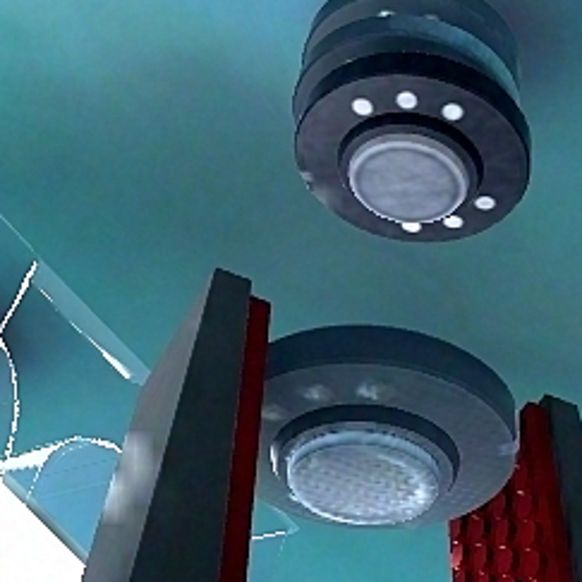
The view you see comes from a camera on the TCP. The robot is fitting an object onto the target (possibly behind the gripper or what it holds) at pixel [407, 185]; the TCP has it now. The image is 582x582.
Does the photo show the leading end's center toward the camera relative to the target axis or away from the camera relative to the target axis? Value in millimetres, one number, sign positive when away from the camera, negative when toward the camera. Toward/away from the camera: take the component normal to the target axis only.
-2.5
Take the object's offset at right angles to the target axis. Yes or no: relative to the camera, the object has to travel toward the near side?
No
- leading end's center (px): [369, 414]
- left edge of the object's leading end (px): [221, 398]
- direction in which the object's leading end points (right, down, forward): [0.04, -0.62, 0.78]
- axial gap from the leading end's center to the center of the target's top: 40.9 mm
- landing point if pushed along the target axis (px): [411, 174]
